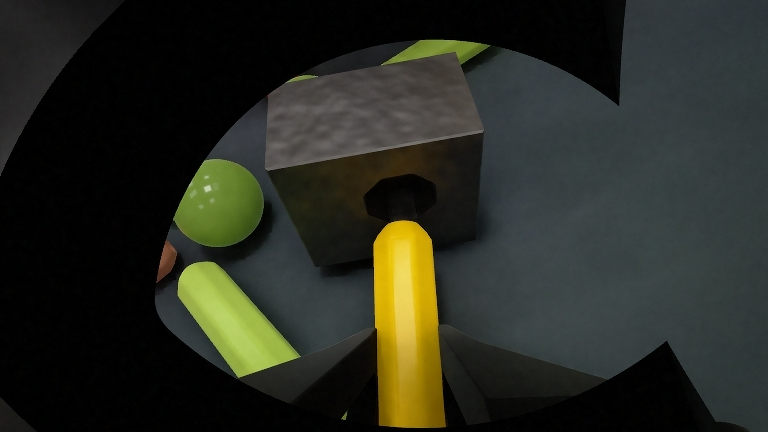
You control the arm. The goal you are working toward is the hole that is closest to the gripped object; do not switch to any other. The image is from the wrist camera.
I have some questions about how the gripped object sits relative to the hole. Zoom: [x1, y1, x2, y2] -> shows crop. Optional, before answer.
[220, 100, 550, 430]
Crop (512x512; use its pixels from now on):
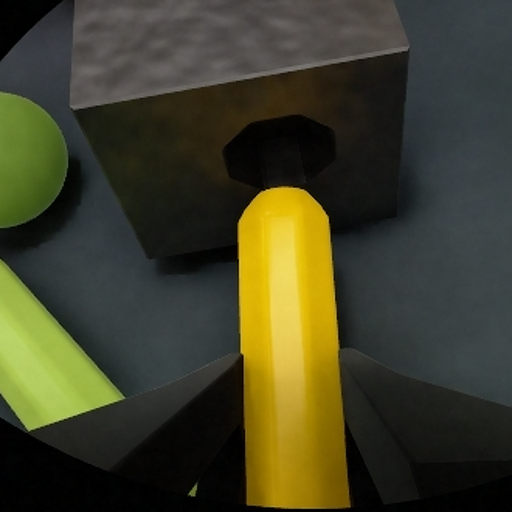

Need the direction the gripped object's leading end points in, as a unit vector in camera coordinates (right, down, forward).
[-0.03, -0.91, 0.42]

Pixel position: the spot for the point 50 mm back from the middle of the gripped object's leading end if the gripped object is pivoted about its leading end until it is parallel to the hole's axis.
(327, 450)

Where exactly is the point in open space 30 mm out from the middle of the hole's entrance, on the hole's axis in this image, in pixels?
(305, 290)

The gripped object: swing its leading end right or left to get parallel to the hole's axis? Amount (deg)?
left, 7°

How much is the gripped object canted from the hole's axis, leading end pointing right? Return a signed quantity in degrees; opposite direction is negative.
+7

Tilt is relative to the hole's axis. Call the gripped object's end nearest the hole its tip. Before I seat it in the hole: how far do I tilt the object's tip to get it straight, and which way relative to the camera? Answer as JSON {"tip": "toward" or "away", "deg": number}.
{"tip": "away", "deg": 11}

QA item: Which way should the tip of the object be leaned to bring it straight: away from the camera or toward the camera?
The tip should be leaned 11° away from the camera.

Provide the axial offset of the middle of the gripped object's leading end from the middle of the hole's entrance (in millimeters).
4 mm

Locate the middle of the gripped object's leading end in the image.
(282, 197)

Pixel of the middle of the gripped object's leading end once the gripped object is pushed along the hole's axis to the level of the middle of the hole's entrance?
(279, 180)

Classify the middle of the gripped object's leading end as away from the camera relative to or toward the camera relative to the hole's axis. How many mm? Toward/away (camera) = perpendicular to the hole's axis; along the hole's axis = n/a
away, 9 mm

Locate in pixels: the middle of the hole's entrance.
(280, 154)
